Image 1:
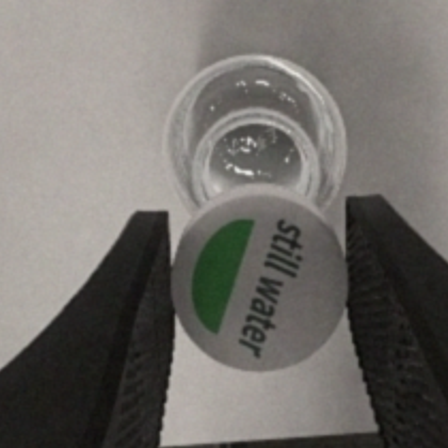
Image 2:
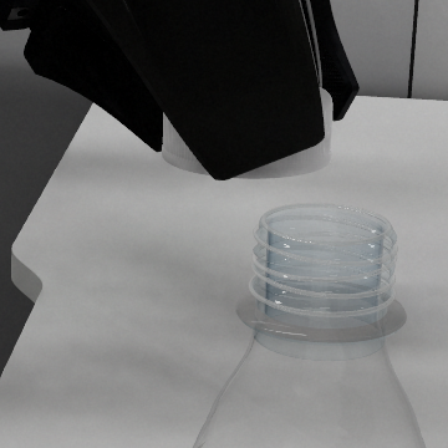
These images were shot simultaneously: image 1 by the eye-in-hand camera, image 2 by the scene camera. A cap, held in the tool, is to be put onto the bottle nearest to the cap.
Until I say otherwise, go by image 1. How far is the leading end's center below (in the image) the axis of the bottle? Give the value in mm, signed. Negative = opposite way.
15

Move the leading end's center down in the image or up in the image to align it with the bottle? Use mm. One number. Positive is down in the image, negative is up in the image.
-15

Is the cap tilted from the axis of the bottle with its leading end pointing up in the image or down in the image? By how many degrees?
up, 1.3 degrees
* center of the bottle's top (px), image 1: [256, 176]
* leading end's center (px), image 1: [259, 265]
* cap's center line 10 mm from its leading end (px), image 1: [259, 281]
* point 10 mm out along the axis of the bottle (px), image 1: [256, 182]
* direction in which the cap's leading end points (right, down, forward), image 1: [0.00, -0.01, 1.00]
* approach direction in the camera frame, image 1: [-0.01, 0.01, 1.00]
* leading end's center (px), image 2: [247, 155]
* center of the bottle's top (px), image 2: [326, 221]
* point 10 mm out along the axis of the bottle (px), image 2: [329, 169]
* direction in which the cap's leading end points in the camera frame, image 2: [-0.03, 0.97, 0.26]
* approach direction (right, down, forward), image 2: [-0.06, 0.96, 0.26]
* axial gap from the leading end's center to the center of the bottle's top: 12 mm
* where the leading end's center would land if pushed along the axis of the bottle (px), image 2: [244, 216]
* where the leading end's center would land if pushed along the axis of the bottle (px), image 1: [258, 251]

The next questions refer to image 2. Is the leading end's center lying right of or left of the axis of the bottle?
left

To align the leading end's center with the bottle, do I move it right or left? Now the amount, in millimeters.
right, 15 mm
